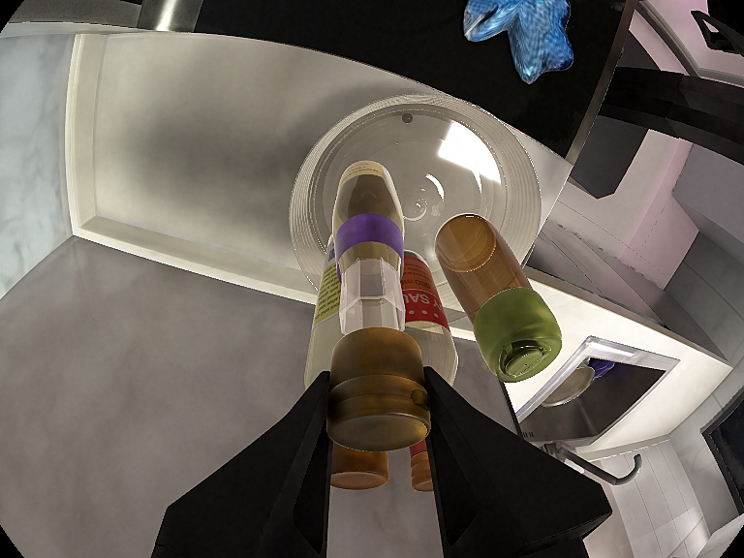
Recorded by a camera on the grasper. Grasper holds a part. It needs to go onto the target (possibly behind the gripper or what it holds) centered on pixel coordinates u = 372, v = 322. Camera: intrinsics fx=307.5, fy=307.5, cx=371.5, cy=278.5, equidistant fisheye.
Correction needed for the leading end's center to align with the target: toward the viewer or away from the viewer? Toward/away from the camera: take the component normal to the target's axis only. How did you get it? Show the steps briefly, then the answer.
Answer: Leading end at (376, 356), target at (372, 322)
Gap along the axis ≈ 14.9 mm
Pushed straight on, it lands at (375, 329)
Its miss has a component of 7.5 px away from the viewer
Scale that way ≈ 1.77 px/mm
Offset = 7.5 / 1.77 = 4.2 mm
Answer: toward
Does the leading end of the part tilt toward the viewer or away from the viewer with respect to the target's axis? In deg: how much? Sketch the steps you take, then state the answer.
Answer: If it were straight, the part would be seen about 48° from end-on
It's seen about 52° from end-on
Its tail end leans 52 - 48 = 4° away from the viewer, so its leading end points toward the viewer
Answer: 4° toward
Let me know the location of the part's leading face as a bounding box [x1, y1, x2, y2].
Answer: [332, 325, 420, 380]
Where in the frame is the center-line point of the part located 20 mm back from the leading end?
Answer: (377, 401)
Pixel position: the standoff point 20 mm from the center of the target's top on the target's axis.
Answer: (374, 358)
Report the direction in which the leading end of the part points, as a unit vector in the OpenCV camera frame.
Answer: [-0.01, -0.61, 0.79]
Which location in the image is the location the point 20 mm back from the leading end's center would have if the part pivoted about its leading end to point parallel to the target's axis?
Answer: (379, 399)
